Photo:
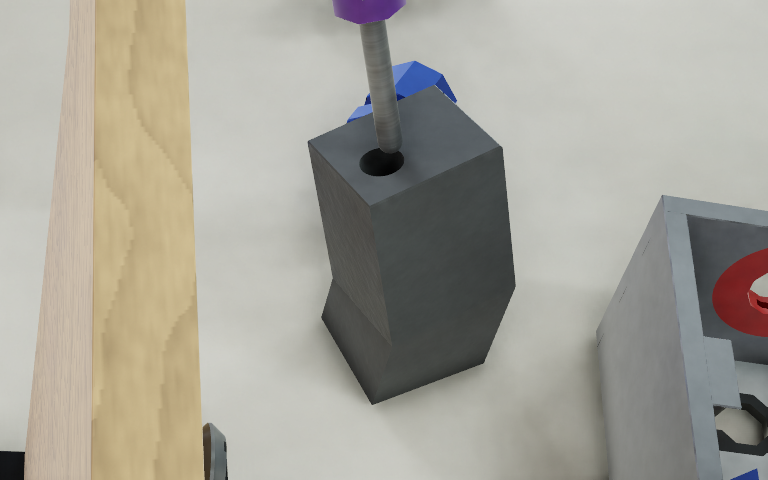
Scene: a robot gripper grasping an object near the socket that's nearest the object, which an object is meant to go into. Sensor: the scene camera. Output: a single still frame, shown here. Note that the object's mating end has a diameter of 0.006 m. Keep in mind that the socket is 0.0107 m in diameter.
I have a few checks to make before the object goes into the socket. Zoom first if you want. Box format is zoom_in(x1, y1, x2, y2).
zoom_in(310, 40, 490, 220)
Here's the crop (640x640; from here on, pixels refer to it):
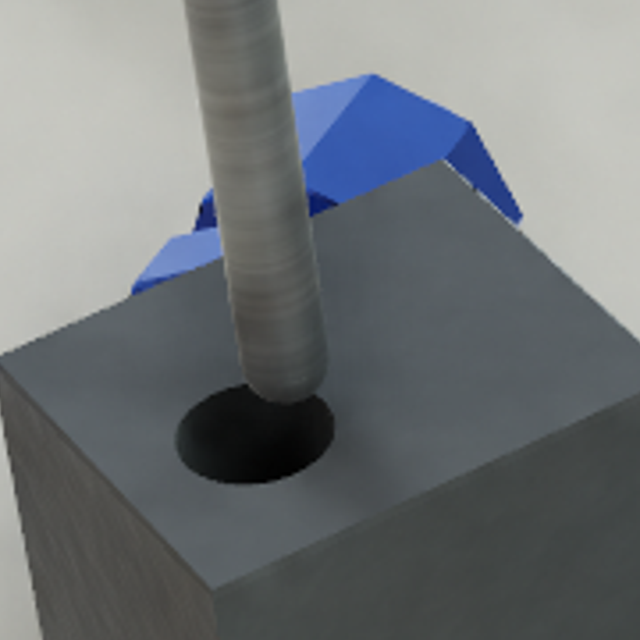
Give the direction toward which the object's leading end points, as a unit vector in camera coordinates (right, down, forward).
[0.12, 0.75, 0.65]
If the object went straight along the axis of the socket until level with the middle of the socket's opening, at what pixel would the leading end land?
(291, 405)
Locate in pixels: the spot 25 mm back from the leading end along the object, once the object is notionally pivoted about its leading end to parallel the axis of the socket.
(245, 90)
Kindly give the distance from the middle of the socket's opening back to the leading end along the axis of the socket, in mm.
1.0 mm
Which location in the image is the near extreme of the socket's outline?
(262, 483)
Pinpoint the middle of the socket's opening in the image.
(255, 433)
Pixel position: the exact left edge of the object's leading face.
(251, 399)
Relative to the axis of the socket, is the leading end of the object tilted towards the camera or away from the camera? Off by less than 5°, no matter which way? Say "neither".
neither
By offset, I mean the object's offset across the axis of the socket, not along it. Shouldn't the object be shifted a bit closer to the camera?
Yes
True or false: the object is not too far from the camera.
False
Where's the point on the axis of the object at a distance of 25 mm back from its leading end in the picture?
(243, 89)
